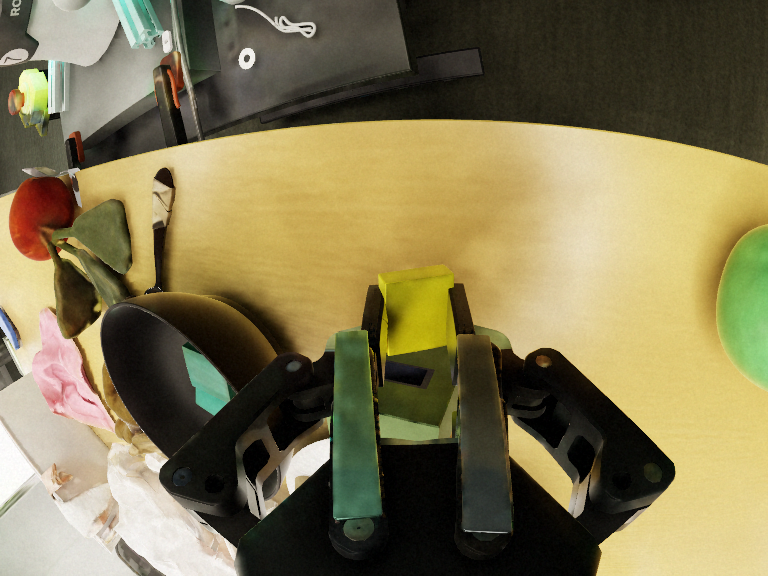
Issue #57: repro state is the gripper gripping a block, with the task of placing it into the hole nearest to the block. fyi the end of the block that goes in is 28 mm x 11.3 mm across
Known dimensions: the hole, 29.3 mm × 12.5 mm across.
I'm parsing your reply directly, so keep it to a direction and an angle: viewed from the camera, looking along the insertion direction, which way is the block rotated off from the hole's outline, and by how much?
counterclockwise 36°

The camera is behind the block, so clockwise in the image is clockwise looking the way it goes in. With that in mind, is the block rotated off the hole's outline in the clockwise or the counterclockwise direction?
It's rotated off in the counterclockwise direction.

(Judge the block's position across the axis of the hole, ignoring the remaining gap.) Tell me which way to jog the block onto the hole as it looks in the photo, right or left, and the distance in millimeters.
Left, 9.9 millimeters

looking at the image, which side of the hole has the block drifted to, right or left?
right

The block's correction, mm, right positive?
-9.9 mm

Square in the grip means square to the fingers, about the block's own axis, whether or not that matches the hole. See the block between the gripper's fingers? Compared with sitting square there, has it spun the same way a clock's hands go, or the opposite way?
It has spun the opposite way to a clock's hands, by 17°.

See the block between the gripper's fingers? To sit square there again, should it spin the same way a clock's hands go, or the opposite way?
It should spin the same way as a clock's hands, by 17°.

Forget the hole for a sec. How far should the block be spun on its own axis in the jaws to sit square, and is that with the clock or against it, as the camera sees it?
17 degrees with the clock

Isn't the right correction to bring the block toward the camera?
No

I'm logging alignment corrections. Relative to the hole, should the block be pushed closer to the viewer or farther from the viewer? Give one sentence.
It should be pushed farther from the viewer.

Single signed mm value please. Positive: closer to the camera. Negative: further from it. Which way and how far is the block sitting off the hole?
6.0
